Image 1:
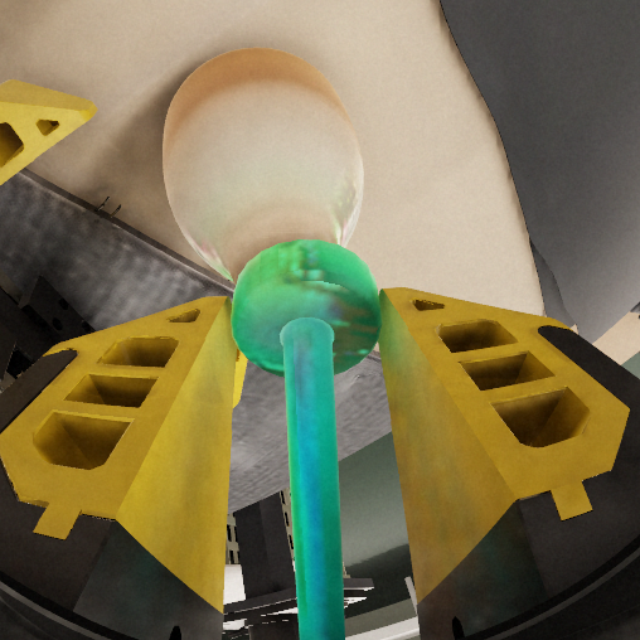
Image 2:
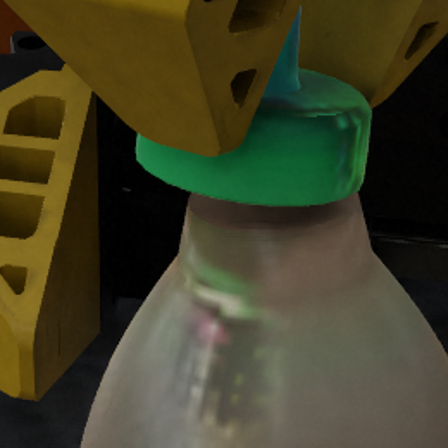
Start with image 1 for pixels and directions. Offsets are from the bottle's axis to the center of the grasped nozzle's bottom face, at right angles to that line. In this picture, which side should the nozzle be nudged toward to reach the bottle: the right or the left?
It should be nudged toward the left.
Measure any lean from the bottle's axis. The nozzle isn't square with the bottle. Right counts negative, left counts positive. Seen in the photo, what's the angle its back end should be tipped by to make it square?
-9°
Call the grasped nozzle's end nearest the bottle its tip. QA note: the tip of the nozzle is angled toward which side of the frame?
Right
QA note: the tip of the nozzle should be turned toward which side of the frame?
Left
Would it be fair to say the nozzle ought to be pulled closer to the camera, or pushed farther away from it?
pulled
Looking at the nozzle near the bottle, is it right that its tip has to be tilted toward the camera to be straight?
Yes
